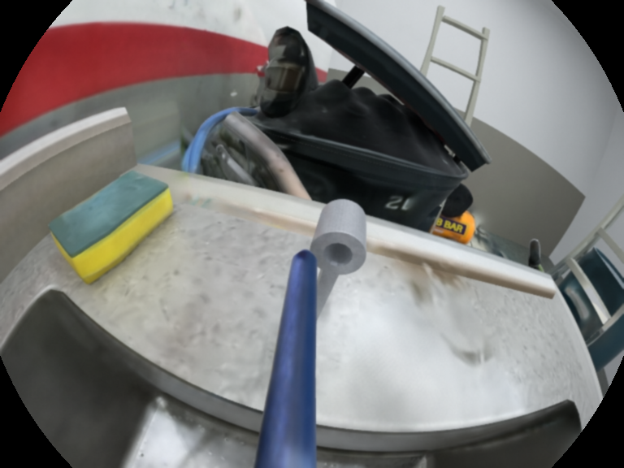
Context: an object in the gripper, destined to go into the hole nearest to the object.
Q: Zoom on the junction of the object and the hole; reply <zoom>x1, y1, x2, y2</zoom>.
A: <zoom>220, 180, 390, 350</zoom>
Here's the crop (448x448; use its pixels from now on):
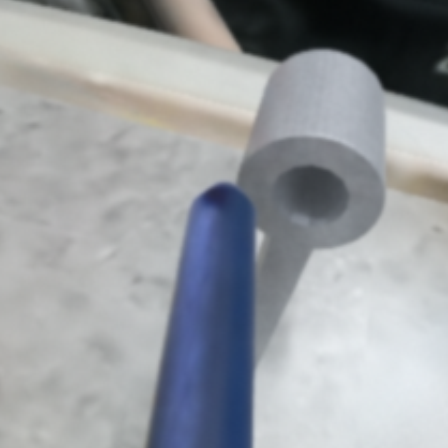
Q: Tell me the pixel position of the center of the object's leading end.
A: [224, 195]
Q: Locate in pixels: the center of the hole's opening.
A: [310, 197]
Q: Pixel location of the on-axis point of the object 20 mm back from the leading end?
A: [215, 294]
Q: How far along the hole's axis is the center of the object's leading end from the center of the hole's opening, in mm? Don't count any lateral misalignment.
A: 3.6 mm
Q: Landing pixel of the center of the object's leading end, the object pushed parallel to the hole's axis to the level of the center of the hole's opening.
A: [229, 180]
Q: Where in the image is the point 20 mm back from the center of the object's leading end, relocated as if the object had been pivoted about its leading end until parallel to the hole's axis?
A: [192, 294]
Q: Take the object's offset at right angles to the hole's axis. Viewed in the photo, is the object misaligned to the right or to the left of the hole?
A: Left
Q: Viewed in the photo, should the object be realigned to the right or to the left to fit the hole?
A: Right
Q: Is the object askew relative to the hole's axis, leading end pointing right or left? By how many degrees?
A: 8.4° left
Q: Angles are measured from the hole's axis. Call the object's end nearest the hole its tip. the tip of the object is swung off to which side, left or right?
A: left
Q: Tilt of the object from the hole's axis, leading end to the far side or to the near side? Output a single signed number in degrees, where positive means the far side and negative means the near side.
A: +2.7
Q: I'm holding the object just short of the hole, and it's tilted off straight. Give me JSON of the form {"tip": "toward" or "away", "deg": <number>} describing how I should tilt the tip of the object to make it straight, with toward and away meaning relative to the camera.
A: {"tip": "toward", "deg": 2.7}
